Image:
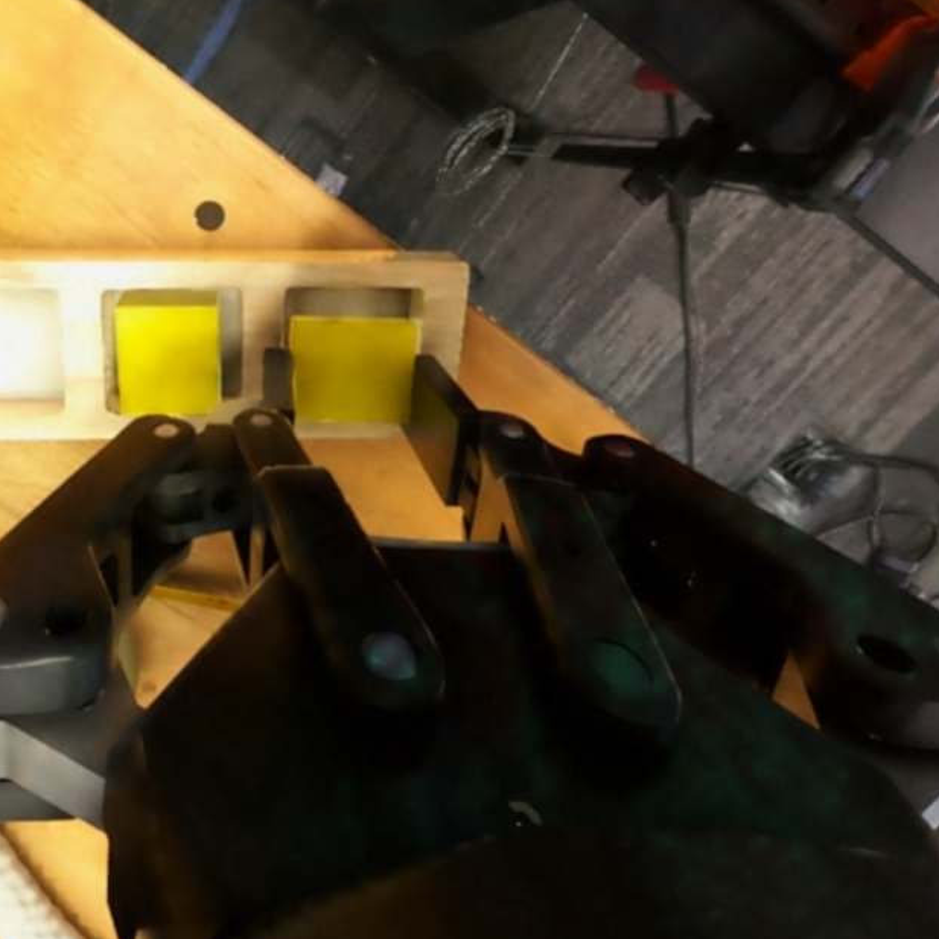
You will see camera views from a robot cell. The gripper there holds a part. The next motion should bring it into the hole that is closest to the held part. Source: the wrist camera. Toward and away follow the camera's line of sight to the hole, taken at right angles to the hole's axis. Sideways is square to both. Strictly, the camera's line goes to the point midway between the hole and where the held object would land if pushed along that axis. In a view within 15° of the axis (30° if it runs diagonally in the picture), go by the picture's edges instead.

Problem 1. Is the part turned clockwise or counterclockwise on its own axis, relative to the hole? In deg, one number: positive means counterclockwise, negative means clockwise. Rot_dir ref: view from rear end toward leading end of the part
-1
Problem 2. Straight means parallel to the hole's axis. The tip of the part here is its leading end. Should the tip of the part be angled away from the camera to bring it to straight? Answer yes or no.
no
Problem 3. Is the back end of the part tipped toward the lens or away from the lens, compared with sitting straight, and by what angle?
Toward the lens, 9°
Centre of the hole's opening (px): [350, 352]
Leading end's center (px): [345, 363]
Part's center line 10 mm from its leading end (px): [352, 372]
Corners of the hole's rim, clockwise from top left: [283, 286], [425, 287], [414, 414], [279, 414]
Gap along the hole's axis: 5.9 mm
